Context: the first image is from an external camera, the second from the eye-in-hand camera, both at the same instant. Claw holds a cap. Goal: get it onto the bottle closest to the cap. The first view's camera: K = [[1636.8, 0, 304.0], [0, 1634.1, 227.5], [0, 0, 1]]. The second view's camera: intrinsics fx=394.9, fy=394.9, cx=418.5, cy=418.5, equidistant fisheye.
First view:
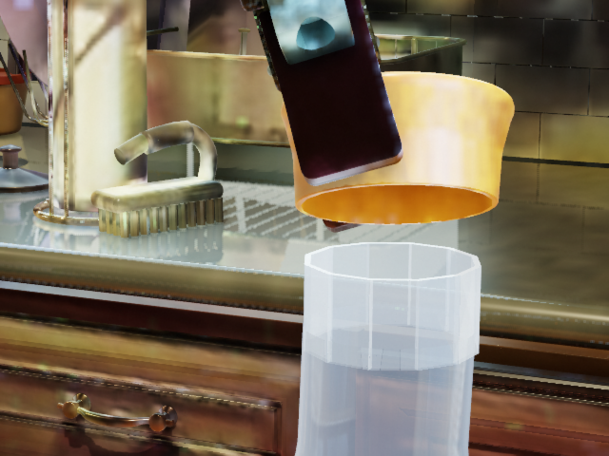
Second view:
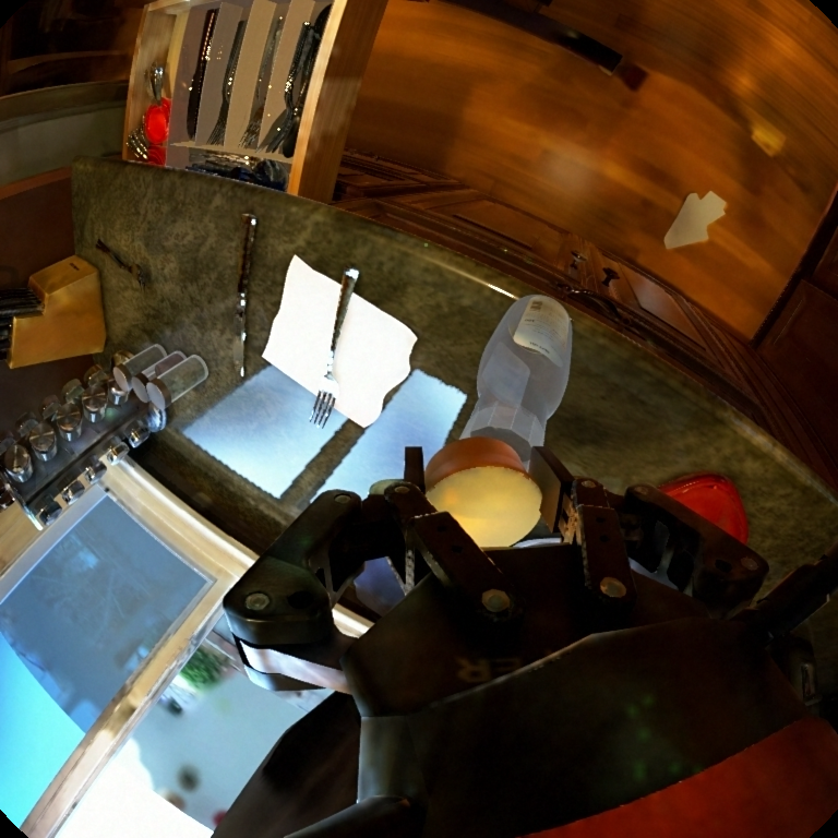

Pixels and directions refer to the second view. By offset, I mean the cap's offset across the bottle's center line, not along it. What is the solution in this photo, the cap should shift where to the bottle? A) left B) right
B
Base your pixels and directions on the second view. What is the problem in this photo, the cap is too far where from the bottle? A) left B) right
A
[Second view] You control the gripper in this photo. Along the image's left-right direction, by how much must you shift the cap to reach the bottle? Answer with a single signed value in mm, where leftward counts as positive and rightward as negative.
-7.4 mm
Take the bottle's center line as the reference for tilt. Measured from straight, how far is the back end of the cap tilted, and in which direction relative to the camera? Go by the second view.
7°, toward the camera
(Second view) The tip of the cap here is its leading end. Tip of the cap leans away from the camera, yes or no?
Yes
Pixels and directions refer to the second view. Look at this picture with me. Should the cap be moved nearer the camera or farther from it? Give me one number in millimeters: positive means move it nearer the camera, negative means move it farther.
+2.6 mm
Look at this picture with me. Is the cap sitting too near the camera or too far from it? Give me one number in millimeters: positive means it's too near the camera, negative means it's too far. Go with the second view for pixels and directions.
-2.6 mm
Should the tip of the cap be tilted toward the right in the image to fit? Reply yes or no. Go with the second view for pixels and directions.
yes
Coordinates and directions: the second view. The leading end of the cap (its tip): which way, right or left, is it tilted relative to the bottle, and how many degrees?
Left, 22°
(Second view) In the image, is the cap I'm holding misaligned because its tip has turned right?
No
